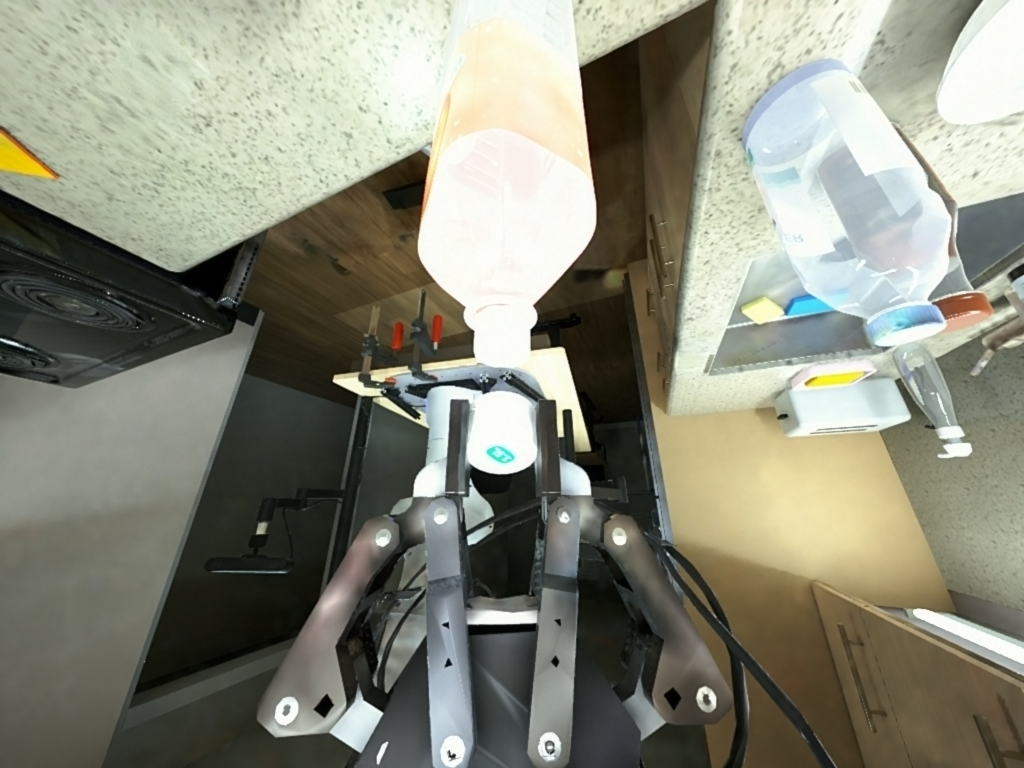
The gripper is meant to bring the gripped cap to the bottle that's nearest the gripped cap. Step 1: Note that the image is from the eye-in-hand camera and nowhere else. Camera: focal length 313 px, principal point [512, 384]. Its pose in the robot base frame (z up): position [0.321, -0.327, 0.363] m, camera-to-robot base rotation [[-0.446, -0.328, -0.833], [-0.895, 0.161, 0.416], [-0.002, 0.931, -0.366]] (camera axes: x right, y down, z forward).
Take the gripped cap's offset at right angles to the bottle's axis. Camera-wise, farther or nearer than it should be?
Farther
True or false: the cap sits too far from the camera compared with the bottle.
True
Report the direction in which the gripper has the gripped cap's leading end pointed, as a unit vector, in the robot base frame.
[-0.40, 0.22, -0.89]
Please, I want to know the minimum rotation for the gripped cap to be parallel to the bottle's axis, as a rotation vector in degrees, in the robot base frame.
[-13, -24, 0]
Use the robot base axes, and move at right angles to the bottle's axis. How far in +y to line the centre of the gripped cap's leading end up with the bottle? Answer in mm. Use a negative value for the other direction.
-7.3
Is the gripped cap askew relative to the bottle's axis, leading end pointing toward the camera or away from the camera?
away
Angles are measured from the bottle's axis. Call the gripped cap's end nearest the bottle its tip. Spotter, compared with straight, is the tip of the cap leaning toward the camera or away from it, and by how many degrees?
Away from the camera, 27°
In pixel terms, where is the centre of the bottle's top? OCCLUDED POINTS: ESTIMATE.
[502, 355]
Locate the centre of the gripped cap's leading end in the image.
[501, 415]
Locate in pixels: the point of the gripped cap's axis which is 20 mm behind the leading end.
[501, 451]
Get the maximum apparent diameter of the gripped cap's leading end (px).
69 px
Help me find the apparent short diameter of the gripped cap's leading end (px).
47 px
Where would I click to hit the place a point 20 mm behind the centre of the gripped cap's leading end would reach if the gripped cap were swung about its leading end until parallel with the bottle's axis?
[500, 460]
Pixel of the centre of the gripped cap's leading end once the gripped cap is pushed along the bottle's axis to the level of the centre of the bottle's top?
[502, 369]
